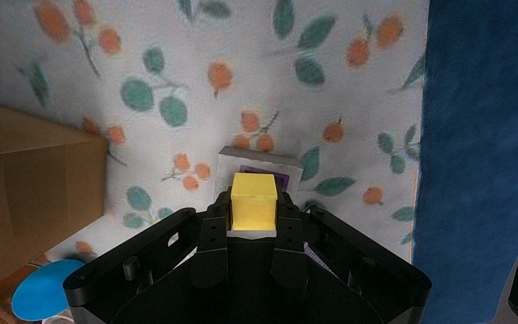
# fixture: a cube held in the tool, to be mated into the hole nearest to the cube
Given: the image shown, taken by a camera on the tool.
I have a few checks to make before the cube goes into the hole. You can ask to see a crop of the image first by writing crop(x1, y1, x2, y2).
crop(210, 130, 310, 230)
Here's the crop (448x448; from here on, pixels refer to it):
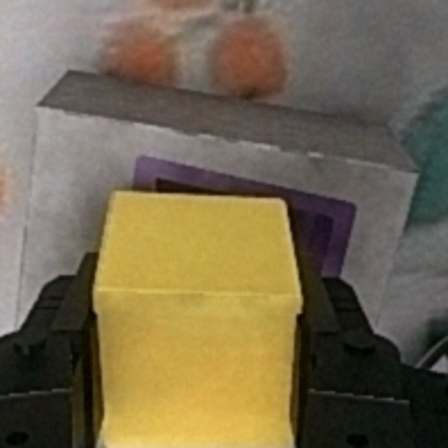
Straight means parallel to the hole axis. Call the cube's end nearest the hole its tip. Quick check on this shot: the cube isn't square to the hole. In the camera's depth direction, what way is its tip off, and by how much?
Toward the camera, 6°
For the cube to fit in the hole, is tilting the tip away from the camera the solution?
Yes
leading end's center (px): x=200, y=267
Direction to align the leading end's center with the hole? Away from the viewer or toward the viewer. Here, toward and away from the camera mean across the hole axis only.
away
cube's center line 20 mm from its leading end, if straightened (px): x=196, y=316
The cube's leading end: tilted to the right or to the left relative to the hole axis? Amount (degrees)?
1 deg left
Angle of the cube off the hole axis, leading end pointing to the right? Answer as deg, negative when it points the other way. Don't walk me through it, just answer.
-1
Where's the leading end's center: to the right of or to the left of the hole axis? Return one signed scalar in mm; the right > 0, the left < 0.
-6
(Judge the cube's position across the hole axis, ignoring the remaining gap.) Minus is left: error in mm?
-6 mm
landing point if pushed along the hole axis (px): x=200, y=258
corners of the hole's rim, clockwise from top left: x=153, y=178, x=337, y=209, x=298, y=372, x=127, y=345
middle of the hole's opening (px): x=229, y=279
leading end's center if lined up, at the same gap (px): x=229, y=288
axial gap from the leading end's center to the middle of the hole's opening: 4 mm
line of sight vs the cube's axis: 34 deg
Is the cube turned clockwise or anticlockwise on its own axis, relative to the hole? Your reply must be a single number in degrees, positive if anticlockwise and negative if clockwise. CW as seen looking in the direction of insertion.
10
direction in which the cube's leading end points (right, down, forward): [-0.01, -0.42, 0.91]
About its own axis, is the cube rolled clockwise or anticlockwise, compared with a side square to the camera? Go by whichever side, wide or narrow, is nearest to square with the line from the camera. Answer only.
anticlockwise
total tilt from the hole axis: 6 deg
